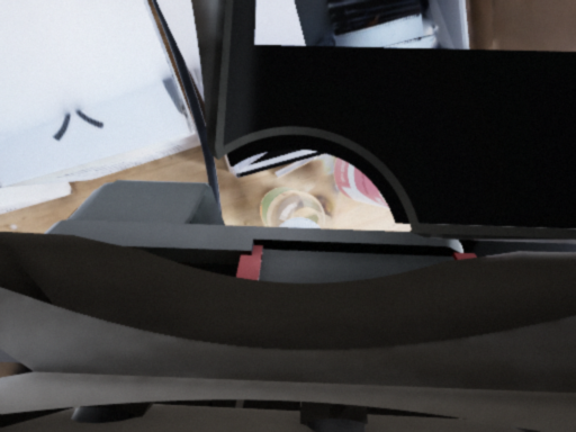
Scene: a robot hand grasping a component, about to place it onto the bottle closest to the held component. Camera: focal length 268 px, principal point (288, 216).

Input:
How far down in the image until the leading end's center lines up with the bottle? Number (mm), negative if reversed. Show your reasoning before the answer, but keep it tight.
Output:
Leading end at (299, 243), bottle at (315, 231)
Gap along the axis ≈ 8.9 mm
Pushed straight on, it lands at (294, 239)
Its miss has a component of 6.5 px down in the image
Scale that way ≈ 1.52 px/mm
Offset = 6.5 / 1.52 = 4.3 mm
Answer: -4.3
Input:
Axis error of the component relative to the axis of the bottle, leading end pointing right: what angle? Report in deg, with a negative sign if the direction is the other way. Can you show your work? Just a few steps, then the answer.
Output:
Leading end at (299, 243)
10 mm back along its center line: (299, 248)
If it were straight, that would be at (304, 247)
The difference has a component of 4.6 px left
At about 1.7 px/mm, that's 4.6 / 1.7 = 2.7 mm
Its tail end leans asin(2.7 / 10) = 16° that way, so its leading end points right
Answer: 16
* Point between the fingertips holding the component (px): (299, 234)
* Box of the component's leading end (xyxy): [272, 217, 325, 267]
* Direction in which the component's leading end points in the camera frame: [0.02, -0.21, 0.98]
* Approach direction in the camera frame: [-0.25, -0.17, 0.95]
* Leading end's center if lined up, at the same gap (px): (320, 234)
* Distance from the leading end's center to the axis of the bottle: 14.5 mm
